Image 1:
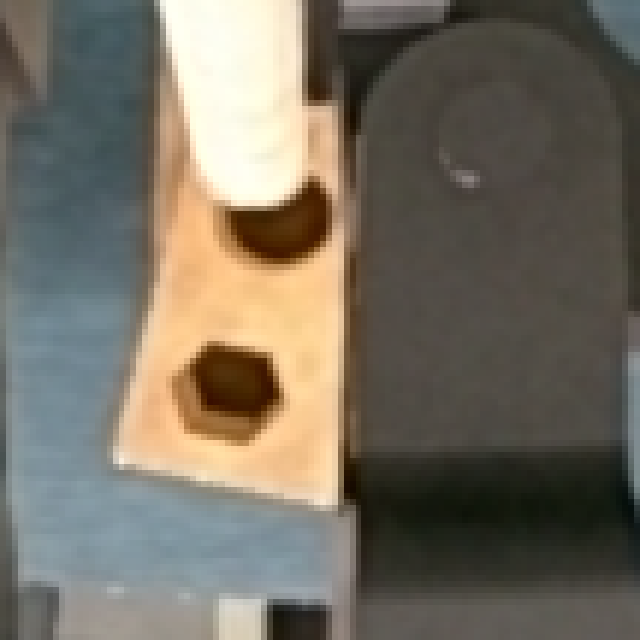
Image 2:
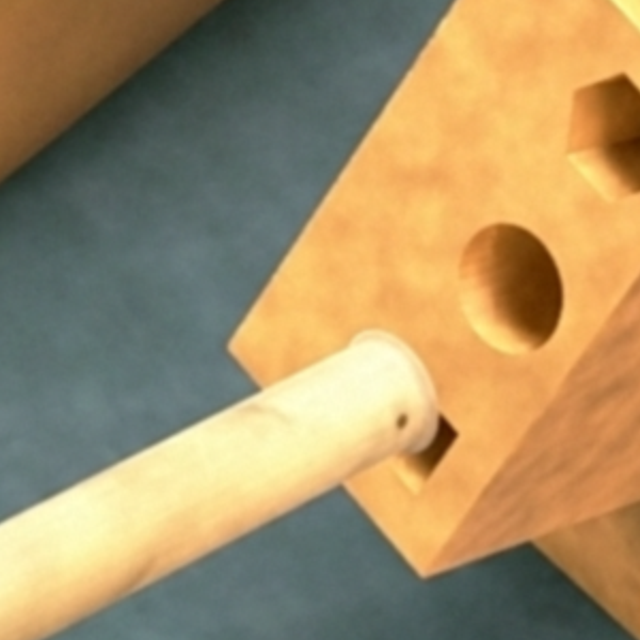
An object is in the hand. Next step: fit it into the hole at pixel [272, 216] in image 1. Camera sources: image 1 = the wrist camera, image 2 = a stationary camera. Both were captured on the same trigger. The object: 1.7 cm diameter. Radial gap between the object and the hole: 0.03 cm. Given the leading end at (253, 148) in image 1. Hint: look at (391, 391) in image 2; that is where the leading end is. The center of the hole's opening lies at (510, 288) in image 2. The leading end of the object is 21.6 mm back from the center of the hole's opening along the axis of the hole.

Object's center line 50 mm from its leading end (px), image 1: (240, 51)
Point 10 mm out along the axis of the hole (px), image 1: (269, 218)
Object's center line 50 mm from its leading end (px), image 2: (105, 538)
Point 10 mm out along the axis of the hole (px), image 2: (463, 302)
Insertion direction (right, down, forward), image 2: [0.62, -0.16, 0.77]
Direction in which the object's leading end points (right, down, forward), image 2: [0.70, -0.33, 0.64]
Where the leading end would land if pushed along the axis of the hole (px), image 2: (494, 360)
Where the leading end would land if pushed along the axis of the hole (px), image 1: (260, 150)
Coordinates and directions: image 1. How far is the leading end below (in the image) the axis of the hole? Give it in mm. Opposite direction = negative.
-10.4
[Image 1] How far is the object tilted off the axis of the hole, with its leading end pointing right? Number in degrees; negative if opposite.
-1.4
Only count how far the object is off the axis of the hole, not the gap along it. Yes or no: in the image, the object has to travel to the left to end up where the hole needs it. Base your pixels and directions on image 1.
No
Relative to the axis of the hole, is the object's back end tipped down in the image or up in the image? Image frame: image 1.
Up
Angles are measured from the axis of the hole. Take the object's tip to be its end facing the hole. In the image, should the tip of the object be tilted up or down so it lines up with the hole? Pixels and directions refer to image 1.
up
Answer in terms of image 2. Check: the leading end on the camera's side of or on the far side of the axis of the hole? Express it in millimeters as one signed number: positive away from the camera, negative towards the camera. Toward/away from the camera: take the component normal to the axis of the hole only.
6.2
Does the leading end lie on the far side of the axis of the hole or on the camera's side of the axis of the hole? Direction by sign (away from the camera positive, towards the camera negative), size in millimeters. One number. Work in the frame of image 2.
6.2
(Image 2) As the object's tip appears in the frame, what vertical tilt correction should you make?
Tip tilted down
